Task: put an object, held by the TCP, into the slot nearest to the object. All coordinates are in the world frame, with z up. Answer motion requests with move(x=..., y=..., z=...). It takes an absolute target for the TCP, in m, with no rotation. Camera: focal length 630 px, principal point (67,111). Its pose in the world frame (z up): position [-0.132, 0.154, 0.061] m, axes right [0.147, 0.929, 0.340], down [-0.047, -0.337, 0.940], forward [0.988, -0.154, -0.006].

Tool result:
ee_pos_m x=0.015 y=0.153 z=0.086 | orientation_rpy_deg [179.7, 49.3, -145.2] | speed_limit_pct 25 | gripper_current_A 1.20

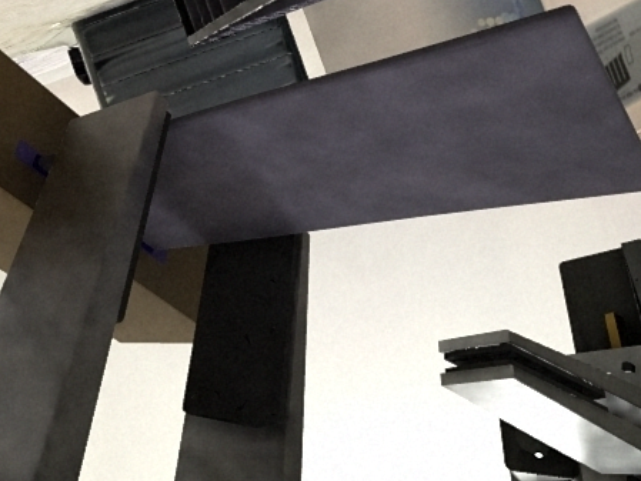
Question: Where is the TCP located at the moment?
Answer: x=0.015 y=0.153 z=0.086
